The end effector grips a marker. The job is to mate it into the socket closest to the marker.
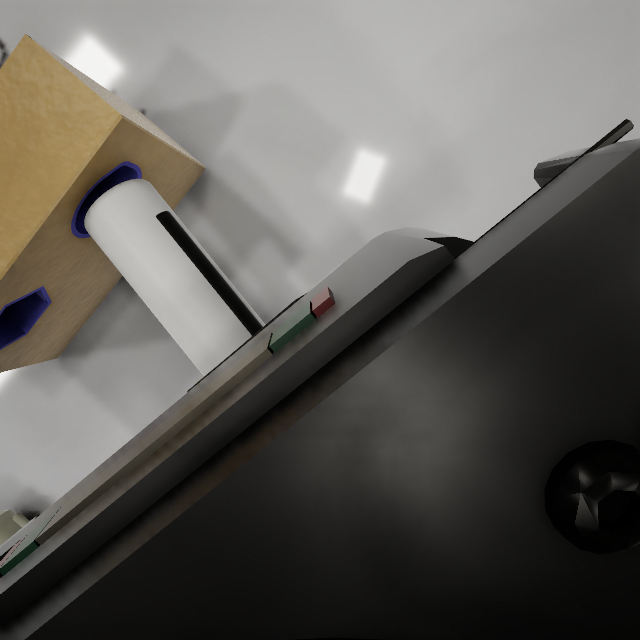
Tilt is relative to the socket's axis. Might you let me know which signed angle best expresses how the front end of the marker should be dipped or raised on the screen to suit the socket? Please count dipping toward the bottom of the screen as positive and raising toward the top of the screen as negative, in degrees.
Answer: +10°
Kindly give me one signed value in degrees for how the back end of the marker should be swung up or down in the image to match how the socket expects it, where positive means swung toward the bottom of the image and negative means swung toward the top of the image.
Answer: -10°
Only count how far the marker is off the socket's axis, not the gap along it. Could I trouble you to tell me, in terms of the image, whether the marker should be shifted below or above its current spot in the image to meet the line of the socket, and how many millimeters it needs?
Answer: Below, 0.6 mm
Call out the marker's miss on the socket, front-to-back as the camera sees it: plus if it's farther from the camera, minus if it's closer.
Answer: -3.5 mm
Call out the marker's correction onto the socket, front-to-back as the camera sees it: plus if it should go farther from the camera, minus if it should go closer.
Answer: +3.5 mm
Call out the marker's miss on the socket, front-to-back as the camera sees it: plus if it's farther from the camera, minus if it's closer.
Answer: -3.5 mm
